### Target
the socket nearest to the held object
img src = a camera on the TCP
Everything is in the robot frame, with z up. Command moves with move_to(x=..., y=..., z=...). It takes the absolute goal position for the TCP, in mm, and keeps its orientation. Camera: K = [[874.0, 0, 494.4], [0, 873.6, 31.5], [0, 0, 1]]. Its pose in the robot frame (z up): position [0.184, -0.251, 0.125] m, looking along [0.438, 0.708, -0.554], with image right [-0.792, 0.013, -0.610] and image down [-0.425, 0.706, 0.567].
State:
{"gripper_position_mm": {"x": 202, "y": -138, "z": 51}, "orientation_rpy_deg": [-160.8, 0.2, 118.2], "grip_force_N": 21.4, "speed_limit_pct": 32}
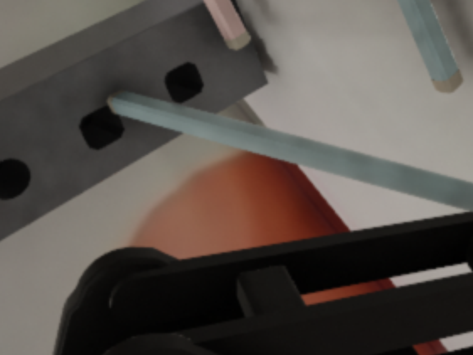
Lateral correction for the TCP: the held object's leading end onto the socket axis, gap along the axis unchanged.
move_to(x=200, y=-134, z=60)

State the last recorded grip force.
21.4 N
